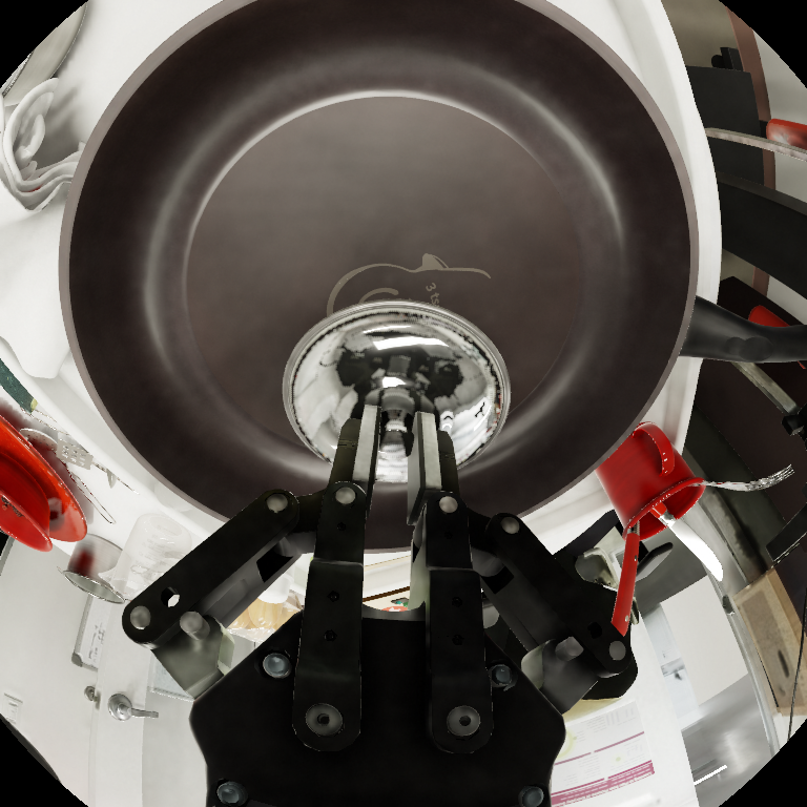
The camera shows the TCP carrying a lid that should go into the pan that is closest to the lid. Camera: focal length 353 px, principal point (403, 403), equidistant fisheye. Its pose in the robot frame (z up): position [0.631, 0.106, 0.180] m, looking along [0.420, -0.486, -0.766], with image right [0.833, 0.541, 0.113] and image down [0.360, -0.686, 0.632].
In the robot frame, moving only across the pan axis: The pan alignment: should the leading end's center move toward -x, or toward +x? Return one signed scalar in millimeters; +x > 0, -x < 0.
-4
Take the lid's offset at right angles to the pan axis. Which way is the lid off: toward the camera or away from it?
Away from the camera, 13 mm.
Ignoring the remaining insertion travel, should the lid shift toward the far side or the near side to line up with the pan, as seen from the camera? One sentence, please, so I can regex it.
It should shift toward the near side.
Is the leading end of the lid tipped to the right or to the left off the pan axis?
Right
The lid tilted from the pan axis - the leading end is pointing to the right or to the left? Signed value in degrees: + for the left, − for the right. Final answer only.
-7
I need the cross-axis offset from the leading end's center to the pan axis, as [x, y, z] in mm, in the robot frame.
[-4.5, 13.3, 0.0]
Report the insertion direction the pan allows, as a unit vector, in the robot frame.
[0.00, 0.00, -1.00]
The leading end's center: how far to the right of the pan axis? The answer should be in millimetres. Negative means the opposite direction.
-5
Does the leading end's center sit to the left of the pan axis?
Yes
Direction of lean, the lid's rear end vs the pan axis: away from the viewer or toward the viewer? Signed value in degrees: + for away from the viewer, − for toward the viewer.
-2
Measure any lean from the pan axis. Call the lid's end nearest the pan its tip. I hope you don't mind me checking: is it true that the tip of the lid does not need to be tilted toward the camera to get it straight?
No
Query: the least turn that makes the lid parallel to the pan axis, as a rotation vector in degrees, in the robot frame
[-3, 7, 0]
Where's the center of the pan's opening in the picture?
(402, 369)
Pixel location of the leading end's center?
(395, 406)
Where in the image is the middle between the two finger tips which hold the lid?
(394, 428)
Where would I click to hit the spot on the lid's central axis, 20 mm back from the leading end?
(393, 440)
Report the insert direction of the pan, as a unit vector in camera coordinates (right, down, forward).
[-0.11, -0.63, 0.77]
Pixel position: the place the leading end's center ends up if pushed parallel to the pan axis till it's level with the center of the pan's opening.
(394, 396)
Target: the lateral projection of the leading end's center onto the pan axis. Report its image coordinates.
(404, 379)
